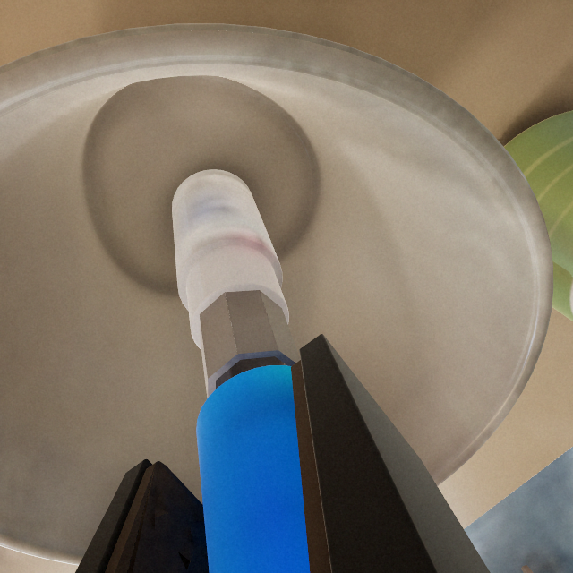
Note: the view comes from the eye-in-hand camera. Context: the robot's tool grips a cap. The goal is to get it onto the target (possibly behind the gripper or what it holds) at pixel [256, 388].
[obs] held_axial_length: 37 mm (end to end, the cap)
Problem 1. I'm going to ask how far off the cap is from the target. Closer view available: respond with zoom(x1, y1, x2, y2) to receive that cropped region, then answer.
zoom(120, 253, 440, 573)
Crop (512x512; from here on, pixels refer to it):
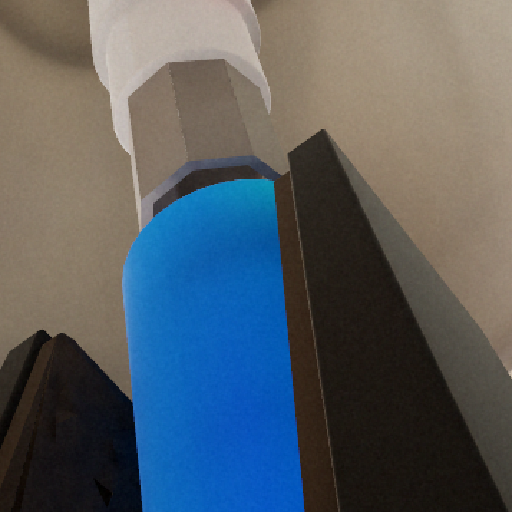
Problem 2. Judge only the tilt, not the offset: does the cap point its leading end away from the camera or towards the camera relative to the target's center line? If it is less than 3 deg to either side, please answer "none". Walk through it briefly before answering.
If it were straight, the cap would be seen about 50° from end-on
It's seen about 46° from end-on
Its tail end leans 50 - 46 = 4° towards the camera, so its leading end points away from the camera
Answer: Away
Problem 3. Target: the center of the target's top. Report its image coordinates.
(218, 216)
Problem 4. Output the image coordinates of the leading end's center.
(235, 266)
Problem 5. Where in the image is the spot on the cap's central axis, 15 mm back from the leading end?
(266, 383)
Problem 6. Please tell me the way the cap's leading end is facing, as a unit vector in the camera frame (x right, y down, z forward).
[-0.22, -0.48, 0.85]
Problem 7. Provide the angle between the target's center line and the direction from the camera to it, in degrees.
46
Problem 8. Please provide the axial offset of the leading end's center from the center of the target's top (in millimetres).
7.9
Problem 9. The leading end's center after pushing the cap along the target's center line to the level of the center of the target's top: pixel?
(222, 214)
